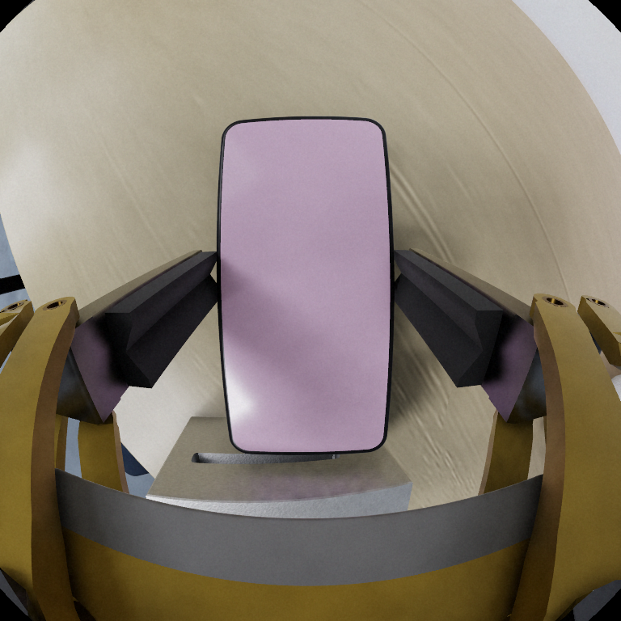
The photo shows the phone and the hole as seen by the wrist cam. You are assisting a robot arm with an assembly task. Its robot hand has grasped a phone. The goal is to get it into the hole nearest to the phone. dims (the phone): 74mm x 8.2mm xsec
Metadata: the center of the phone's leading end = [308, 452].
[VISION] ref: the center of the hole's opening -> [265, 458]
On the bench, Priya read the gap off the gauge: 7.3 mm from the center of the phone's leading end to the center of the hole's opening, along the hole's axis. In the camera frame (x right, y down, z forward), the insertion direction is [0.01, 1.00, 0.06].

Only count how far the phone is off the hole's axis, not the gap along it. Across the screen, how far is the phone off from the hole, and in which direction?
21.3 mm to the right

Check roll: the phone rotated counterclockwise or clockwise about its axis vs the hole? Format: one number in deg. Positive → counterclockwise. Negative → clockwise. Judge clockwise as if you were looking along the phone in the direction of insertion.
-8

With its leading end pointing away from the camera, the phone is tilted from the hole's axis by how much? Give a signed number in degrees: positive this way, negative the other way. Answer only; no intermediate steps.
2

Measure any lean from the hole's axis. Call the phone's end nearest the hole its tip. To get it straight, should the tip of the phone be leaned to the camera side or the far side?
Lean it 2° to the camera side.

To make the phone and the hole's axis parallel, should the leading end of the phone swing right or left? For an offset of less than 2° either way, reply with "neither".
neither

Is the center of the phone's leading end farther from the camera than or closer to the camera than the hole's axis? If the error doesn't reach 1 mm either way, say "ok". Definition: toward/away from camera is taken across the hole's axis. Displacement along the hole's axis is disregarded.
Closer

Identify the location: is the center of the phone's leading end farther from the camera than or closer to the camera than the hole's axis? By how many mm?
7.1 mm closer

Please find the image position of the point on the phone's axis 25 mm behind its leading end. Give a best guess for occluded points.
[307, 406]

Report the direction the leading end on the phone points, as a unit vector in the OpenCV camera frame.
[0.01, 1.00, 0.10]

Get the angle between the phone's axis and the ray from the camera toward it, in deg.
56

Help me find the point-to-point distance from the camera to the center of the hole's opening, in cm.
15.2 cm

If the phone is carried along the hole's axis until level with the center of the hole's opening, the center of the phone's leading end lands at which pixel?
[308, 464]

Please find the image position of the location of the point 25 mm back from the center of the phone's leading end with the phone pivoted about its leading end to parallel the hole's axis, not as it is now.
[307, 405]

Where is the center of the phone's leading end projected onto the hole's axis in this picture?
[264, 446]
